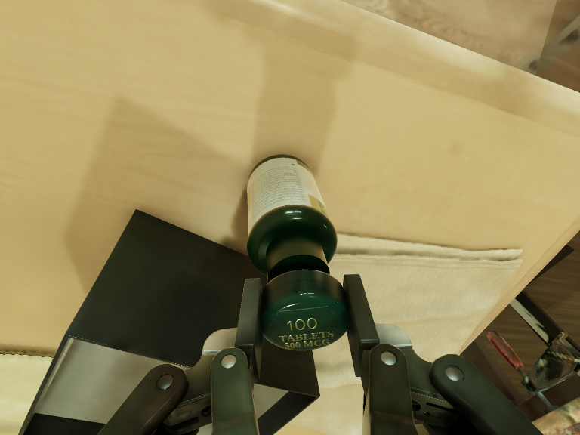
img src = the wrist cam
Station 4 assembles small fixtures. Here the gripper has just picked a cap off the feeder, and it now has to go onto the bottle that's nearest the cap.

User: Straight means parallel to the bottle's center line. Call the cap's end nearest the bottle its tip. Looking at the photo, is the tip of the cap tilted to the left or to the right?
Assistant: To the right.

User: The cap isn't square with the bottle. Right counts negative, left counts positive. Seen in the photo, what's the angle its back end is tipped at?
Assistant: 4°

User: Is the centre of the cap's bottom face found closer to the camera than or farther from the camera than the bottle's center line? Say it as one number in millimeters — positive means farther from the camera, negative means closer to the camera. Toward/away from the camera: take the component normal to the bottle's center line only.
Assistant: 3.0

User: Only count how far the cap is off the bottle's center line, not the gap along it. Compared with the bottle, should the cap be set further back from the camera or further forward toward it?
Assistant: Further forward

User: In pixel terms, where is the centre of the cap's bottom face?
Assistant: (302, 298)

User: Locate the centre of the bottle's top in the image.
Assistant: (299, 278)

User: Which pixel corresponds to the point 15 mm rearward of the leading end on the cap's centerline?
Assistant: (305, 326)

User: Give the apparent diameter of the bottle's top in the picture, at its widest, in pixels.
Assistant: 63 px

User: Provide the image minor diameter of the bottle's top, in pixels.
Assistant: 45 px

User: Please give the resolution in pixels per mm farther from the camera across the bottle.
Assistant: 1.5

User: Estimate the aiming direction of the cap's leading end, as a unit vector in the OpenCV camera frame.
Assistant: [-0.04, -0.58, 0.81]

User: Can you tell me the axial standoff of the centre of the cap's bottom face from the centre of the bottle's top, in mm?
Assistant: 9.9 mm

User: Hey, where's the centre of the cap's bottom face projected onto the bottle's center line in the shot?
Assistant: (302, 293)
